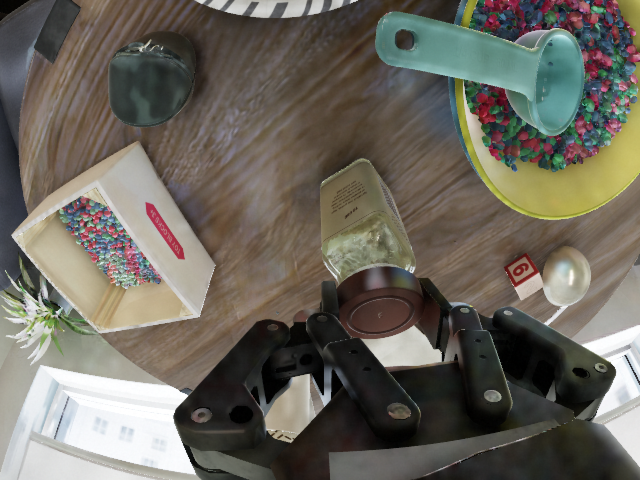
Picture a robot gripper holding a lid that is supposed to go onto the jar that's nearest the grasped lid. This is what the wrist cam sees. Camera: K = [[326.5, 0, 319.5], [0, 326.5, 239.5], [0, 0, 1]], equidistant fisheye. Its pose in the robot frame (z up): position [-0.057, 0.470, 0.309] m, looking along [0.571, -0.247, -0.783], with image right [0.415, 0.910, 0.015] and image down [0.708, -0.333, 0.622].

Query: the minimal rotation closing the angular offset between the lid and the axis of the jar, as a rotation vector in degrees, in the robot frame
[-1, -5, 0]
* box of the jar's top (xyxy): [339, 263, 412, 314]
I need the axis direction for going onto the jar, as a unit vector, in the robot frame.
[0.00, 0.00, -1.00]
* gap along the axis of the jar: 3.8 mm
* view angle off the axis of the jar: 48°
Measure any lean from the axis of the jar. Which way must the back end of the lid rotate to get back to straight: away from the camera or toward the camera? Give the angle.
Toward the camera, 5°
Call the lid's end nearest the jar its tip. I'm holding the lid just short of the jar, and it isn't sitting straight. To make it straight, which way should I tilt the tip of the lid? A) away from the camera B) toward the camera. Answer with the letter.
A
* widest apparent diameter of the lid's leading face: 88 px
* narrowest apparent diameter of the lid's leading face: 52 px
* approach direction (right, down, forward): [-0.02, -0.62, 0.78]
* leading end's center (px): (377, 296)
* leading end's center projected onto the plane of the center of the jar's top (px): (376, 290)
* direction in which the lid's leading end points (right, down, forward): [-0.03, -0.68, 0.73]
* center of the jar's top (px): (376, 290)
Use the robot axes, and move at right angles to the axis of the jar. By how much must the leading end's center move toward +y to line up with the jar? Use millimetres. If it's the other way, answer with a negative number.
0.1
